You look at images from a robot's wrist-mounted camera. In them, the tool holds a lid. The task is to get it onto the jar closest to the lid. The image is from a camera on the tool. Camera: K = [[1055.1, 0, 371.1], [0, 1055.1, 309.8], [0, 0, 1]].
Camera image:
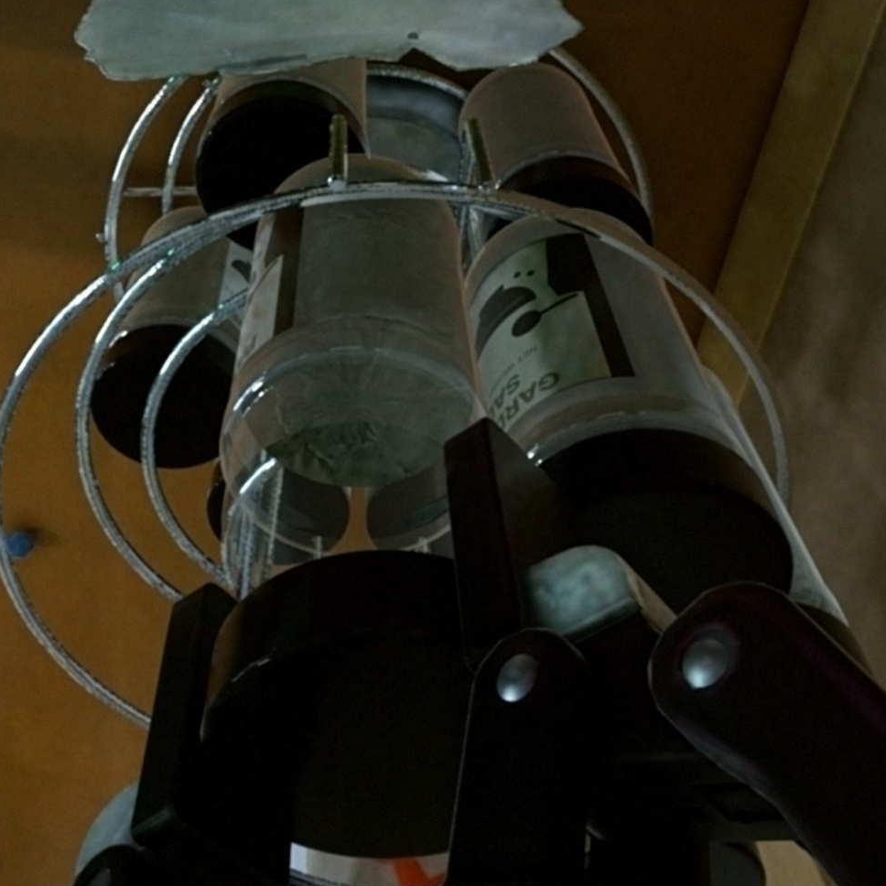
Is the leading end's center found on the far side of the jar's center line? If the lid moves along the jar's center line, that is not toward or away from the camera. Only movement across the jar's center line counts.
Yes
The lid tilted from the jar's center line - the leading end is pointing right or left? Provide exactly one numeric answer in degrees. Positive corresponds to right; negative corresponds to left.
1
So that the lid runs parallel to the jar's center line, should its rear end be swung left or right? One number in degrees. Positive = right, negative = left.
1
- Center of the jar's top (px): (356, 464)
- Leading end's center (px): (384, 671)
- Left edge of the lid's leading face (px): (213, 671)
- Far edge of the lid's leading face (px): (384, 775)
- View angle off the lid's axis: 51°
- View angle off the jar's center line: 41°
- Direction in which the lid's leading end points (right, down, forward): [0.01, -0.54, 0.84]
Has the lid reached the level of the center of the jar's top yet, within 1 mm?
No
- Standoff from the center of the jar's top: 38.2 mm
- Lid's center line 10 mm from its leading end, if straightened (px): (386, 739)
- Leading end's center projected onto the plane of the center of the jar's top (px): (379, 475)
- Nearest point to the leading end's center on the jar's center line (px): (356, 659)
